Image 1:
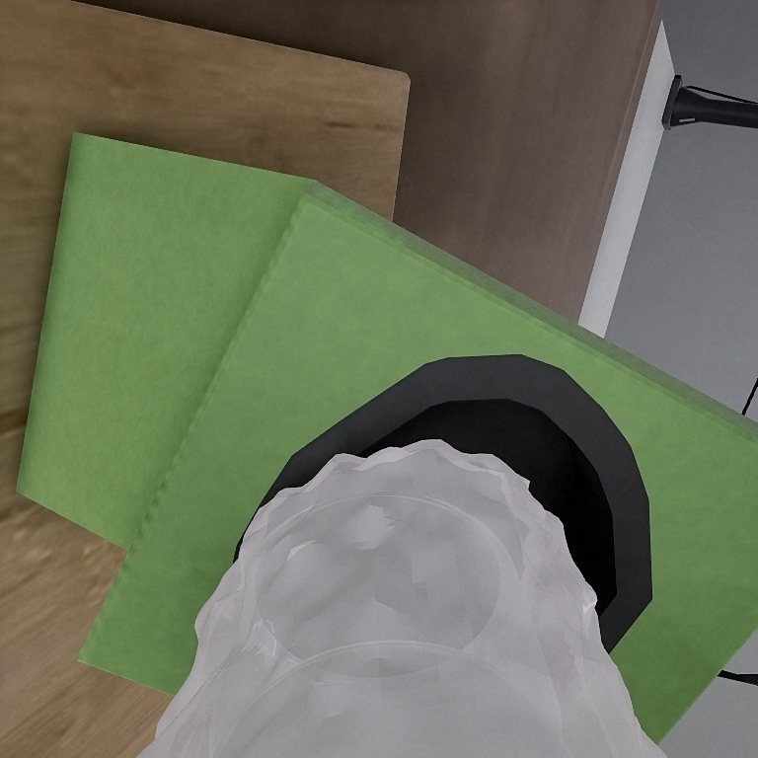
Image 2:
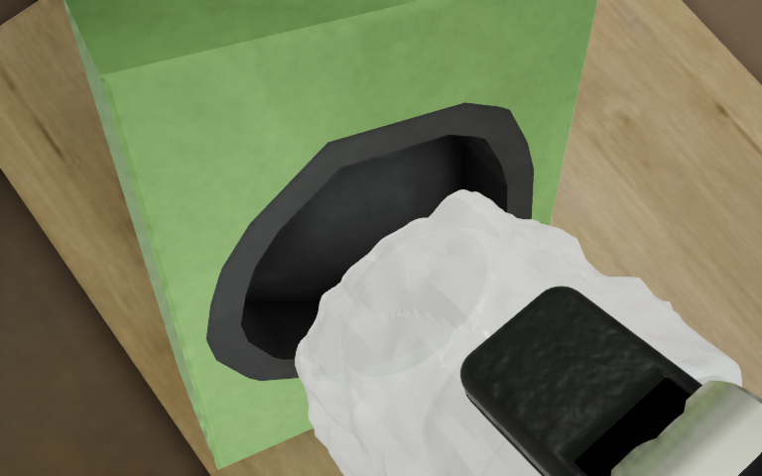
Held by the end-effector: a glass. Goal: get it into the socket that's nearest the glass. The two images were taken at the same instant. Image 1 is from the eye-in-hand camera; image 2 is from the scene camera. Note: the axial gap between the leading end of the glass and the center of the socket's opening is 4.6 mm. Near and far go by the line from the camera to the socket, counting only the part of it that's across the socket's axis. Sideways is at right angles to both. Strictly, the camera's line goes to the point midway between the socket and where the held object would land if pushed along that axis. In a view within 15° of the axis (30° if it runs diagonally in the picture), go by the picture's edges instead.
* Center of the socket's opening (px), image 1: [452, 574]
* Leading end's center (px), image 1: [394, 584]
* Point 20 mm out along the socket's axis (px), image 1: [474, 662]
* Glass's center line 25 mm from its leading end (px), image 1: [407, 729]
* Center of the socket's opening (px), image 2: [385, 261]
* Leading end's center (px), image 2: [408, 302]
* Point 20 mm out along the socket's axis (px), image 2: [435, 328]
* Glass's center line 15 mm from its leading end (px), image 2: [453, 346]
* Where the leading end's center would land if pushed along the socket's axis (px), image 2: [398, 287]
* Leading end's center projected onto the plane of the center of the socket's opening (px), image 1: [392, 566]
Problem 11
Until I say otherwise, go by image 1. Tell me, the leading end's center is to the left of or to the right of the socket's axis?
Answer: Left
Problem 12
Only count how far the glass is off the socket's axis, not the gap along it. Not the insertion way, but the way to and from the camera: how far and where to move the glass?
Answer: 3.4 mm farther from the camera
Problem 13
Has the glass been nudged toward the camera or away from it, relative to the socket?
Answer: Toward it
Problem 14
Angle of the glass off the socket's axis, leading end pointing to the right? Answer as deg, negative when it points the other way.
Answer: 1
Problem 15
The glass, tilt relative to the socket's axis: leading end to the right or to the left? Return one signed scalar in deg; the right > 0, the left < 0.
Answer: 1
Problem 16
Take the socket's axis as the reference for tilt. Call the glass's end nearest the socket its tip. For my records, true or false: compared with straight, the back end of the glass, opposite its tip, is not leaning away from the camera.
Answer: False
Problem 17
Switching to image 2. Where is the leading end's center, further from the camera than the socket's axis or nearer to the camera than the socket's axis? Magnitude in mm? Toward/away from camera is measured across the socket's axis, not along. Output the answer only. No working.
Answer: Further, 10.0 mm
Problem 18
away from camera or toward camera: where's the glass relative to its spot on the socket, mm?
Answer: away from camera, 10.0 mm
